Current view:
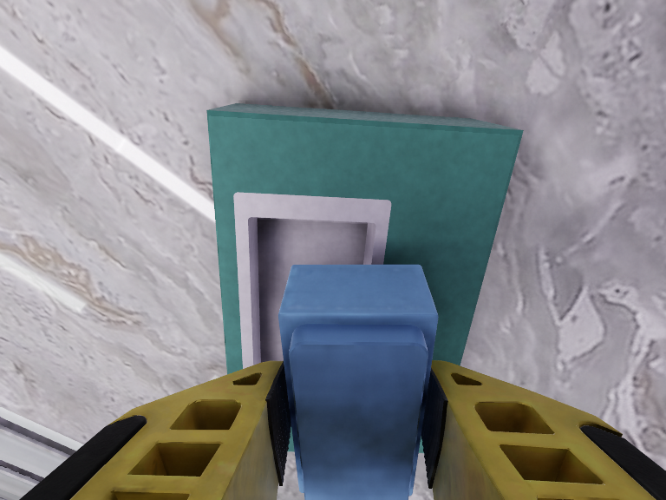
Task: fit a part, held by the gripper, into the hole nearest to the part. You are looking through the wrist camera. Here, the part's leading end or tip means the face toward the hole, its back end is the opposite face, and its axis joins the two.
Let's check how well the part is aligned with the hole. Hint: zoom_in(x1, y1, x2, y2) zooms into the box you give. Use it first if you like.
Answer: zoom_in(200, 100, 600, 500)
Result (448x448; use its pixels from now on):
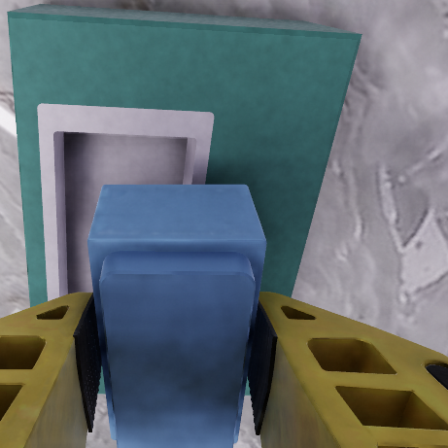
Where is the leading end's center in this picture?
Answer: [173, 292]
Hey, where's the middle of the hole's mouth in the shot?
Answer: [121, 248]
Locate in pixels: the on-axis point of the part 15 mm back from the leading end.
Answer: [174, 342]
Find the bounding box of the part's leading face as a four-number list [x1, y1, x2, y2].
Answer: [101, 183, 248, 373]
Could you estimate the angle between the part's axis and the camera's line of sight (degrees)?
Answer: 45
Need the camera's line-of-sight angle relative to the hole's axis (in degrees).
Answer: 36
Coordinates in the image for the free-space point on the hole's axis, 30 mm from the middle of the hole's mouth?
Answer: [117, 334]
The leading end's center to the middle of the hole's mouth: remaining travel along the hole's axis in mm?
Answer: 12.5 mm
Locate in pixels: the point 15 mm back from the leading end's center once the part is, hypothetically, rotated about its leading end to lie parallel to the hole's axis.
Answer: [179, 339]
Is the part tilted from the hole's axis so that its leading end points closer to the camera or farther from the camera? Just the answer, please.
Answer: Closer
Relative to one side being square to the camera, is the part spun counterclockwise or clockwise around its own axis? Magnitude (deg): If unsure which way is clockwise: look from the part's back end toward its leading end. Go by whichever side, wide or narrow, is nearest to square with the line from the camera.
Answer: 1° clockwise
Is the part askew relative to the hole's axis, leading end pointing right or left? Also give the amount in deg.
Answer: 4° right
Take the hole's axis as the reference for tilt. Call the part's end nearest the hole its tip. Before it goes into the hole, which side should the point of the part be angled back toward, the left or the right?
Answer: It should be angled back toward the left.
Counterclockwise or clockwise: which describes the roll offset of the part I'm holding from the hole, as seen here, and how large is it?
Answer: Counterclockwise, 5°.
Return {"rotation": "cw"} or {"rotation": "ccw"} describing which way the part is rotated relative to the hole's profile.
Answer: {"rotation": "ccw"}
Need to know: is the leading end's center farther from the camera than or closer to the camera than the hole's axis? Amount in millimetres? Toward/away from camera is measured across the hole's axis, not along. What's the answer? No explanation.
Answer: 5.1 mm farther
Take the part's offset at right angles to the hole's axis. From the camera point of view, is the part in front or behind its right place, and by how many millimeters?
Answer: Behind, 5.1 mm
